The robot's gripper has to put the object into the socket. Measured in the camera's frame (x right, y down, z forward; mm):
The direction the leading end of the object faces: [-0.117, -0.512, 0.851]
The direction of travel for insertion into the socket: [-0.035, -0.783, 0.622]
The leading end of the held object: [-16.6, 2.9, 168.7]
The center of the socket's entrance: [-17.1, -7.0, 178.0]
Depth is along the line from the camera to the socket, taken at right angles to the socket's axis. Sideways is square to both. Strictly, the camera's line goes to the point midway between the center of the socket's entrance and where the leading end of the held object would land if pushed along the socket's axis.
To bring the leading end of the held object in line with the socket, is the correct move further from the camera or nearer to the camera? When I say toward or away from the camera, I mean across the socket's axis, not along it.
further
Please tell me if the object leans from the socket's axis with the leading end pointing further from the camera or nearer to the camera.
further
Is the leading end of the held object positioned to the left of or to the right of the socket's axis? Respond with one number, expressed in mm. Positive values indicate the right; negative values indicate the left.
-0.1
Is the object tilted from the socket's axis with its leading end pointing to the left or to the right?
left
